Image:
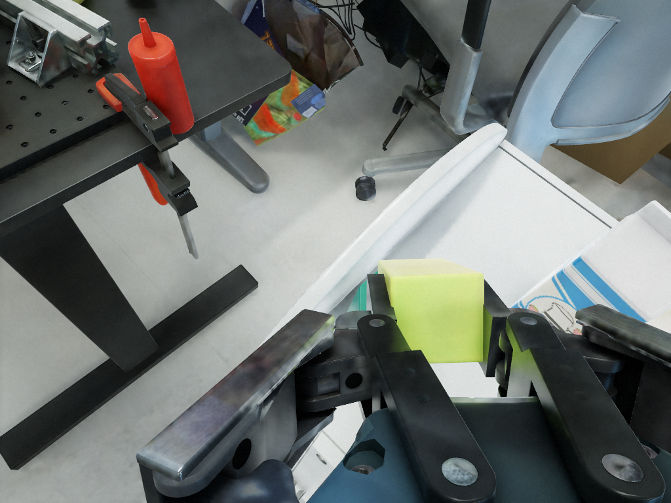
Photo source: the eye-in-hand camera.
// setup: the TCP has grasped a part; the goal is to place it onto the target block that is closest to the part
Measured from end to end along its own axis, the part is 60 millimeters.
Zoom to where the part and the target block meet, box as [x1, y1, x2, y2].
[260, 80, 530, 350]
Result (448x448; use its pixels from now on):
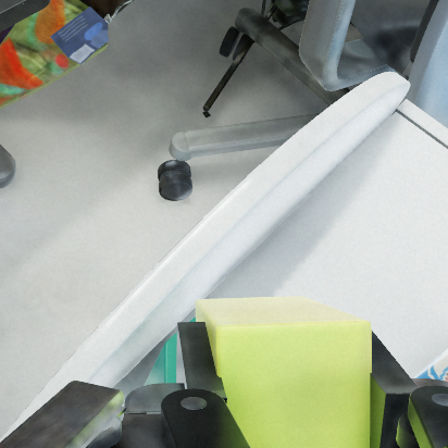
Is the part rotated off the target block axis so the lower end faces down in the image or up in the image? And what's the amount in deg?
32.4 degrees up
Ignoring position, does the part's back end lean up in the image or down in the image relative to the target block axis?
Down
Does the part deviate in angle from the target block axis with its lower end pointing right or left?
Right
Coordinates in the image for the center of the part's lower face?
(250, 349)
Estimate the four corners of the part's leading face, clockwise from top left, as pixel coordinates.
(194, 299), (304, 295), (306, 400), (197, 403)
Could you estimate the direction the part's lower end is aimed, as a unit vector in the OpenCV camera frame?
[0.03, -0.07, 1.00]
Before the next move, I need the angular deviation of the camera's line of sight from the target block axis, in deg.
27.6
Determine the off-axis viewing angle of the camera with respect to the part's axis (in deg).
12.0
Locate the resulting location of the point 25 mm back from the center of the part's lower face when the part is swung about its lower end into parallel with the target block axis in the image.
(281, 309)
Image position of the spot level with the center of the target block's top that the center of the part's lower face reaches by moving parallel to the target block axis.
(234, 371)
